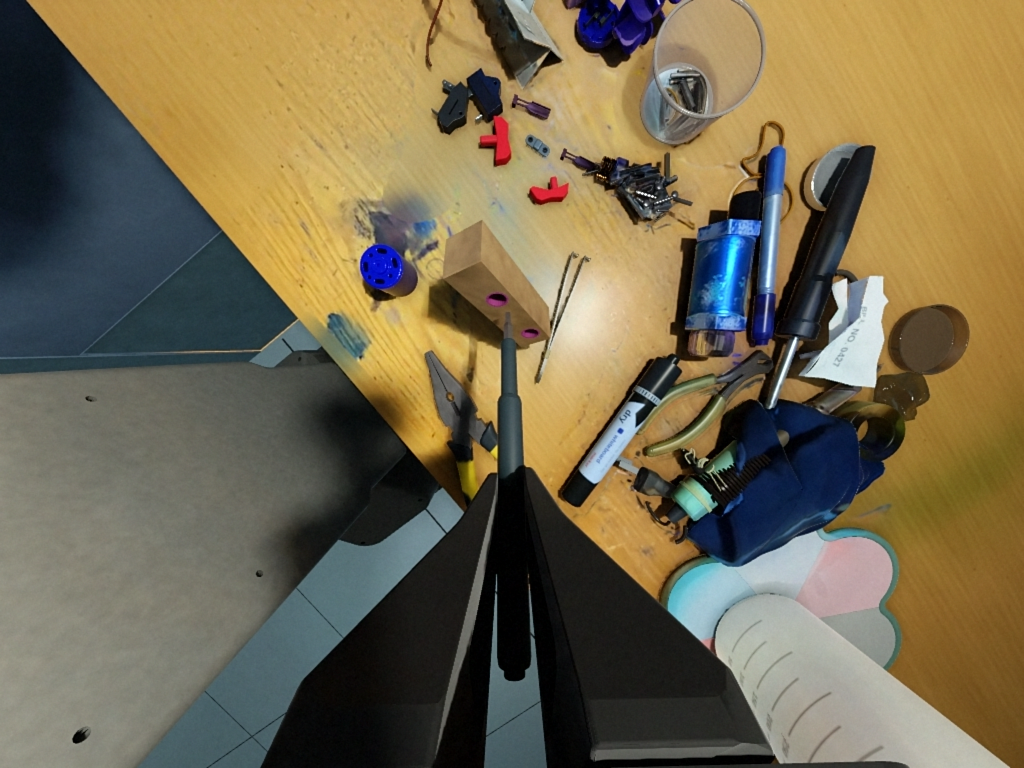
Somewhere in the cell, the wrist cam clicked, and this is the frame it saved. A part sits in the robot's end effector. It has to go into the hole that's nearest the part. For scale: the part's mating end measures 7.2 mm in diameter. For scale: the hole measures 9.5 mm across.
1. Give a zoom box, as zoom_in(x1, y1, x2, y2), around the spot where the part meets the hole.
zoom_in(450, 280, 550, 380)
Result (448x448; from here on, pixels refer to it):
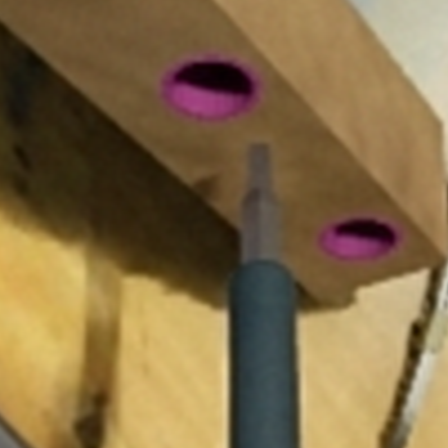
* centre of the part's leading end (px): (259, 144)
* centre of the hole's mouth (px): (211, 88)
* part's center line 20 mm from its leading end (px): (262, 297)
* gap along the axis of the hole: 7.3 mm
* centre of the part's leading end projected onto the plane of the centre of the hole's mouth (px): (258, 89)
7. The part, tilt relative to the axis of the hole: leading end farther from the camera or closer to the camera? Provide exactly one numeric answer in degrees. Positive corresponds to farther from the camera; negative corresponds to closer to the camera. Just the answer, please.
+4
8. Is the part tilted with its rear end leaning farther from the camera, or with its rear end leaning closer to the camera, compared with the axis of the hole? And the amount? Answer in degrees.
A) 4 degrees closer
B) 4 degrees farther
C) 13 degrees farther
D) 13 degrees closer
A
